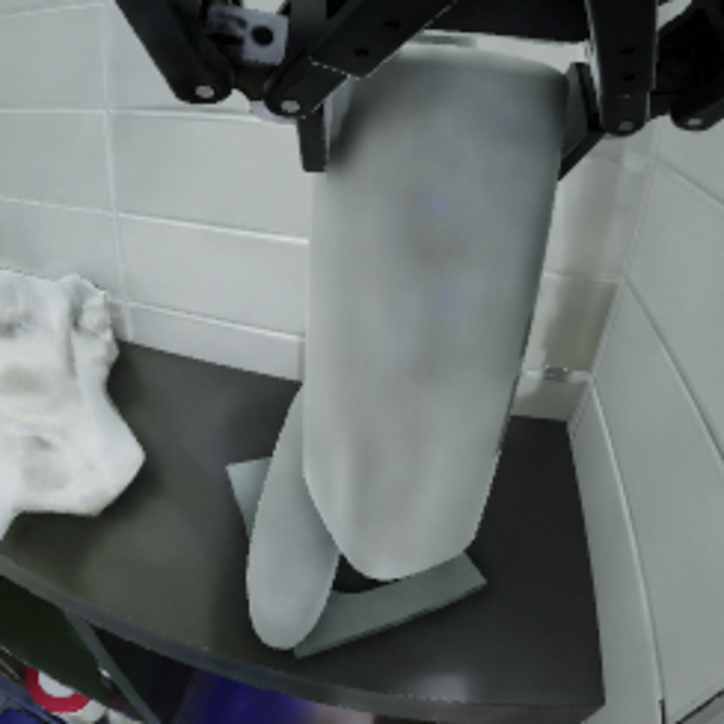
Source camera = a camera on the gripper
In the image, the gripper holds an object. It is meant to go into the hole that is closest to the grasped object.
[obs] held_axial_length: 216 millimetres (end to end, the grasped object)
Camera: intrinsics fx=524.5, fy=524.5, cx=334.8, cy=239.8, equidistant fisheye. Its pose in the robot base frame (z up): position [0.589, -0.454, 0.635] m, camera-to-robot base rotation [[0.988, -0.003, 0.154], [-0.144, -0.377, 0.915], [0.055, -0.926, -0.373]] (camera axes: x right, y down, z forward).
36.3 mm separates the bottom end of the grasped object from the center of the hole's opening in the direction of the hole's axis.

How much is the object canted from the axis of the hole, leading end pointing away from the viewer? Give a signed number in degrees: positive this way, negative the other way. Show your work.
If it were straight, the object would be seen about 40° from end-on
It's seen about 43° from end-on
Its back end leans 43 - 40 = 3° away from the viewer, so its leading end points toward the viewer
Answer: -3
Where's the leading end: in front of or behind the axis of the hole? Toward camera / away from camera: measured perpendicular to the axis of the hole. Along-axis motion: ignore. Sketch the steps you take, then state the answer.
Leading end at (384, 508), hole at (354, 521)
Gap along the axis ≈ 36.3 mm
Pushed straight in, it lands at (375, 552)
Its miss has a component of 27.6 px toward the viewer
Scale that way ≈ 1.54 px/mm
Offset = 27.6 / 1.54 = 17.9 mm
Answer: in front
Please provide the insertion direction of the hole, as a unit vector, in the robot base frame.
[0.00, 0.00, -1.00]
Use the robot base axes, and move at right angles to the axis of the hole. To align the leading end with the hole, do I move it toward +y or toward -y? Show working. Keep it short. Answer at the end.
Move to the right ≈ -13.3 mm, along [0.95, -0.31, 0.00]
Move away from the viewer ≈ 17.9 mm, along [0.31, 0.95, 0.00]
y: -13.3 × -0.31 + 17.9 × 0.95 = 21.1 mm
Answer: +y
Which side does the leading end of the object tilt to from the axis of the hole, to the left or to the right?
right
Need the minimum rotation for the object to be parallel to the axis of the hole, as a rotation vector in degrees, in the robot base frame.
[4, 0, 0]
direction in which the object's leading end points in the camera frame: [-0.04, 0.95, 0.31]
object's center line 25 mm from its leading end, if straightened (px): (391, 471)
